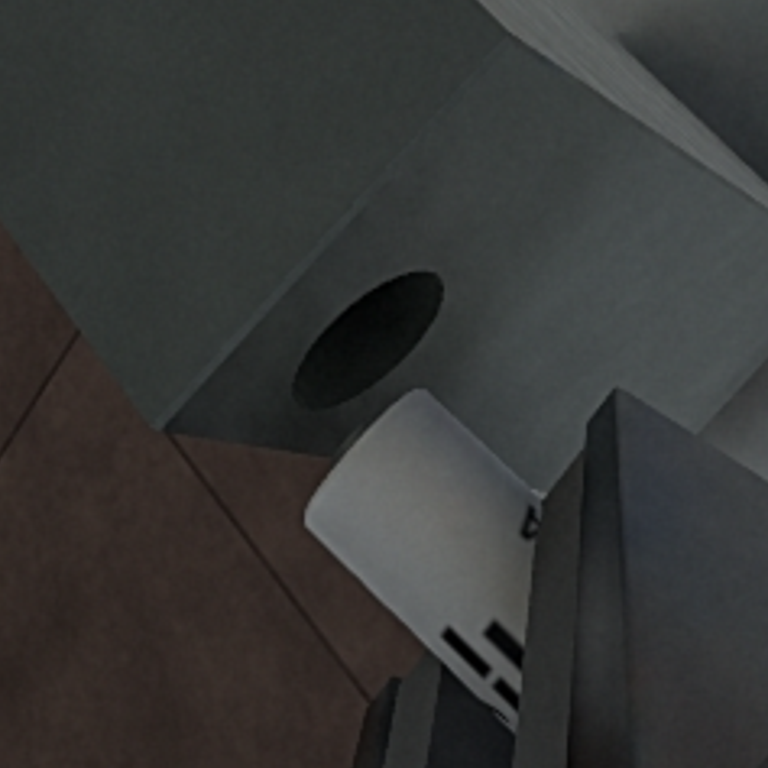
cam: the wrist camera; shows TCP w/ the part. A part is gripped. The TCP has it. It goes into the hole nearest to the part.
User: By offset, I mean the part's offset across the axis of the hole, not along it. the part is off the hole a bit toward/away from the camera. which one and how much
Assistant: away, 4.3 mm

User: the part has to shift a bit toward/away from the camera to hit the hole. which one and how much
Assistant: toward, 4.3 mm

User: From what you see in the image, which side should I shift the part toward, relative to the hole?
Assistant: The right

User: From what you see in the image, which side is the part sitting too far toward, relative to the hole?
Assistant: The left

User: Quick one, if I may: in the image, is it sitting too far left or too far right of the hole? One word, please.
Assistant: left

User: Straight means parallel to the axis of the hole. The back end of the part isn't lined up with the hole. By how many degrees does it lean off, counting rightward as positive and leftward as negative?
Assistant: +7°

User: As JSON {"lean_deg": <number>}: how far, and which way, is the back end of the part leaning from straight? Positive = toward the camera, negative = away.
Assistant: {"lean_deg": -14}
